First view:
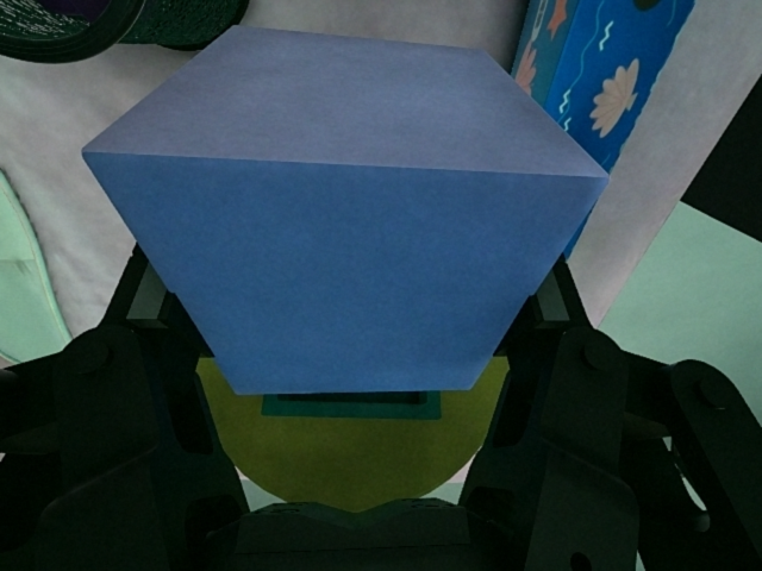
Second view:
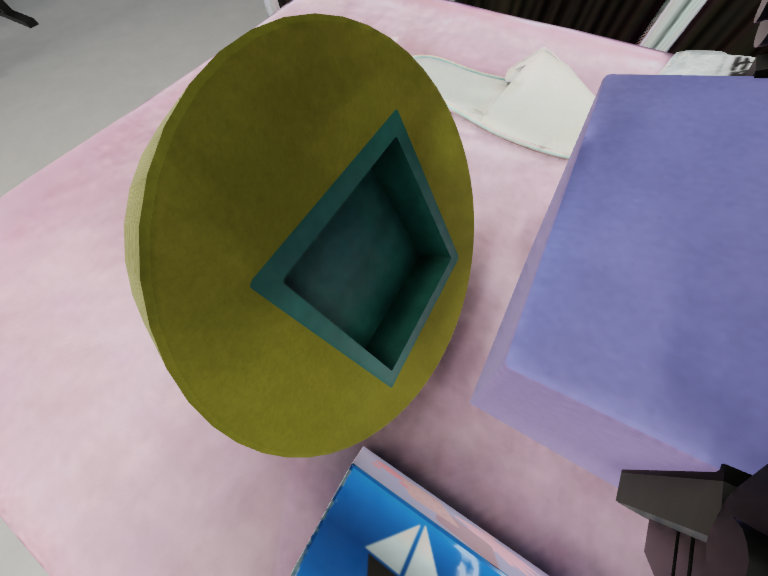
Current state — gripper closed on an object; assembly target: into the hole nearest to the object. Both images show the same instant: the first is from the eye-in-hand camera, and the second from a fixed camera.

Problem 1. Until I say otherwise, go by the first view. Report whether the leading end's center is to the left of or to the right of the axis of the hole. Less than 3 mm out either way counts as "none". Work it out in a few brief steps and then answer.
Leading end at (356, 299), hole at (356, 327)
Gap along the axis ≈ 49.6 mm
Pushed straight in, it lands at (358, 334)
Its miss has a component of 1.2 px right
Scale that way ≈ 1.99 px/mm
Offset = 1.2 / 1.99 = 0.6 mm
So: none

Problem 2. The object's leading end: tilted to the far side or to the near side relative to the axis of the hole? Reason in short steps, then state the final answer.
If it were straight, the object would be seen about 21° from end-on
It's seen about 39° from end-on
Its back end leans 39 - 21 = 18° to the far side, so its leading end points to the near side
So: near side

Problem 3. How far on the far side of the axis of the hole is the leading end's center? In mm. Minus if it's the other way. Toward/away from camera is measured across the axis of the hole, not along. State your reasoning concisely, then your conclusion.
The first view: leading end at (356, 299), hole at (356, 327)
The second view: leading end at (517, 281), hole at (394, 266)
Let g be the gap along the axis, d the offset away from the first view's camera, and s the offset to the right in the first view
s ≈ 0.6 mm
In the first view it looks 10.0 mm out along the axis: 0.27 g + 0.96 d - 0.01 s = 10.0
In the second view it looks 36.0 mm out along the axis: 0.77 g + 0.56 d - 0.3 s = 36.0
Solving: g = 49.5 mm, d = -3.5 mm
So: -3.5

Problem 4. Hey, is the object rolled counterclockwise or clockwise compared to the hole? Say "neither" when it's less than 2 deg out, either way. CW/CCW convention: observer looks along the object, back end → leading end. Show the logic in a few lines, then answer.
Across its leading end, its midline runs from (260, 300) to (449, 299)
Matched to the hole, that would run from (261, 296) to (449, 302)
So it's rolled about 3° counterclockwise
So: counterclockwise
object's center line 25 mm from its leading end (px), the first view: (355, 248)
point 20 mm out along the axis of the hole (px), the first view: (355, 315)
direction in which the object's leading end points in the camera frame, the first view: [-0.04, 0.66, 0.75]
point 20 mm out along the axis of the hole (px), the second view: (434, 272)
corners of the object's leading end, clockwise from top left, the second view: (599, 72), (492, 363), (469, 403), (524, 256)
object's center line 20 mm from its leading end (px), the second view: (599, 305)
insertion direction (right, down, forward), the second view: [-0.74, -0.17, 0.65]
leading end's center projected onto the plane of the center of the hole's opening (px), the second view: (389, 262)
